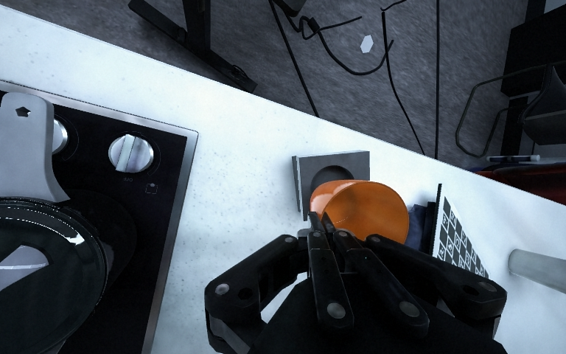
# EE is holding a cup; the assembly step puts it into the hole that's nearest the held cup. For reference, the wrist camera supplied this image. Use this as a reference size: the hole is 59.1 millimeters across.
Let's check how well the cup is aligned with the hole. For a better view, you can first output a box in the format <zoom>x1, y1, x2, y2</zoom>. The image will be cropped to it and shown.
<zoom>290, 150, 400, 260</zoom>
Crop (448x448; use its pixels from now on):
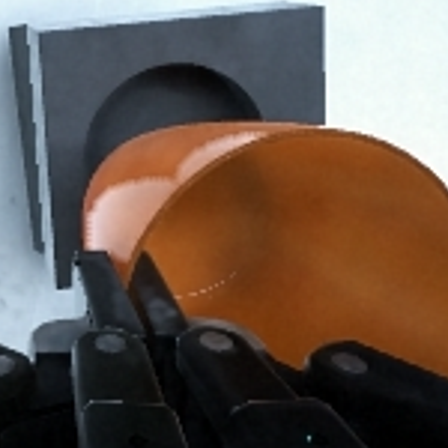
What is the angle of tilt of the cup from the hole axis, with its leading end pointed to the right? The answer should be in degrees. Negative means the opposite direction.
-5
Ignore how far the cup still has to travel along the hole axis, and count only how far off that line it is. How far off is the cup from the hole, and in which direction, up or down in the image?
12 mm down
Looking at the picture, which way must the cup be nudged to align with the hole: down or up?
Up
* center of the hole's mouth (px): (176, 155)
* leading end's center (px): (162, 210)
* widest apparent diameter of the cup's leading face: 166 px
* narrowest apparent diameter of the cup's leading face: 153 px
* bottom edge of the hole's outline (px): (171, 243)
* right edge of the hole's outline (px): (267, 154)
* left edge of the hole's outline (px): (84, 155)
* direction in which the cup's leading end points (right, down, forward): [-0.12, -0.16, 0.98]
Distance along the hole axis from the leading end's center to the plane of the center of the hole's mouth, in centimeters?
Unclear from this far: probably 0.1 to 2.8 cm. A closer look would settle it.
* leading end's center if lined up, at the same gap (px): (195, 170)
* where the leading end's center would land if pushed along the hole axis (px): (145, 192)
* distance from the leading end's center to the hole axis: 1.5 cm
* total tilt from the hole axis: 5 degrees
